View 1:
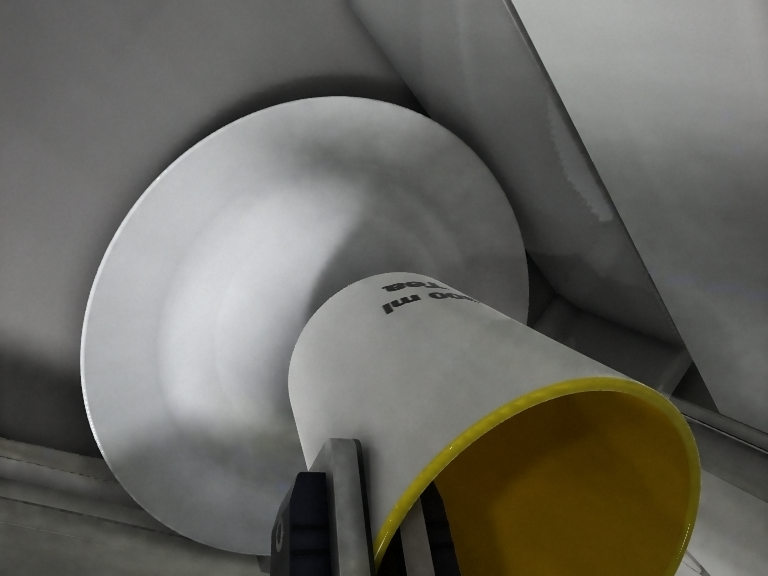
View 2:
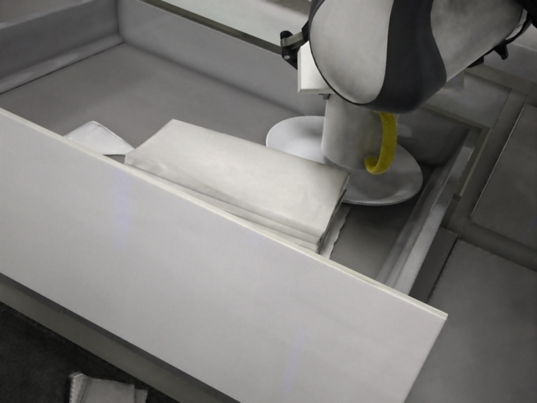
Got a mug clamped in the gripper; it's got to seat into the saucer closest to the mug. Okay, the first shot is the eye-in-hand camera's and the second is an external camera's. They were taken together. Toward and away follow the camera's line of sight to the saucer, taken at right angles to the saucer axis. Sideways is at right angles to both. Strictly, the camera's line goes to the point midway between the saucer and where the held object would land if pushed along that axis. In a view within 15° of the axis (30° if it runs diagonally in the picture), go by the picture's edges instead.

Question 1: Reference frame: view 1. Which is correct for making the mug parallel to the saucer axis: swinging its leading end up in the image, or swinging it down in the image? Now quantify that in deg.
7 degrees down

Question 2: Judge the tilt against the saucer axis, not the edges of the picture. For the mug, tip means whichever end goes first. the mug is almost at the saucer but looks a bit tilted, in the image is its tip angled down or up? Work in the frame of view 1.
its tip is angled up.

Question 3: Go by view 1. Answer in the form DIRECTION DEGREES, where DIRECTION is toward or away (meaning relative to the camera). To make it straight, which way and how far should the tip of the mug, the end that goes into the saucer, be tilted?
toward 6

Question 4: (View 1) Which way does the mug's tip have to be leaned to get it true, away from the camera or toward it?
Toward

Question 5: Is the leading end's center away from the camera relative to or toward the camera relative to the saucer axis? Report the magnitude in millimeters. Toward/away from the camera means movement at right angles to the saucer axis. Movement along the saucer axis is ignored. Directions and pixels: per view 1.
9.5 mm away

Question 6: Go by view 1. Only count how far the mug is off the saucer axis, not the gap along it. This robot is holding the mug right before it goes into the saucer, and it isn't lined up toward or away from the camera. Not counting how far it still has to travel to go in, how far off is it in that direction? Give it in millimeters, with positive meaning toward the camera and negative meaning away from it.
-9.5 mm

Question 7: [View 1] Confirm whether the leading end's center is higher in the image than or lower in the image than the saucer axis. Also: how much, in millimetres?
0.5 mm lower
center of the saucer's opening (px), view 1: [361, 345]
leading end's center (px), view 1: [389, 369]
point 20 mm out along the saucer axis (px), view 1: [384, 363]
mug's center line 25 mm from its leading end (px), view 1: [414, 399]
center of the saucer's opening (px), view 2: [345, 156]
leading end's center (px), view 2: [355, 150]
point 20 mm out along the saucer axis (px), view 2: [349, 141]
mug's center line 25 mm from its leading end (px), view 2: [358, 132]
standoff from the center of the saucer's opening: 12.0 mm
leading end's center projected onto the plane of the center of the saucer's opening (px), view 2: [352, 159]
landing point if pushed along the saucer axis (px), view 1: [375, 358]

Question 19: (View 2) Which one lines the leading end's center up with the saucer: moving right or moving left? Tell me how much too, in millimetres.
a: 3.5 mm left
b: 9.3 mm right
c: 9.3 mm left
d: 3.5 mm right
c

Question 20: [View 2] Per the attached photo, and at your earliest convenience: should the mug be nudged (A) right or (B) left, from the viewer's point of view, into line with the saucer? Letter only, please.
B

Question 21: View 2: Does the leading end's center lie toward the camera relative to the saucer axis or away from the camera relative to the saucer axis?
toward

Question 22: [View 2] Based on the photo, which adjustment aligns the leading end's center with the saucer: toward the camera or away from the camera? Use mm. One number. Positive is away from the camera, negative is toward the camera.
2.1
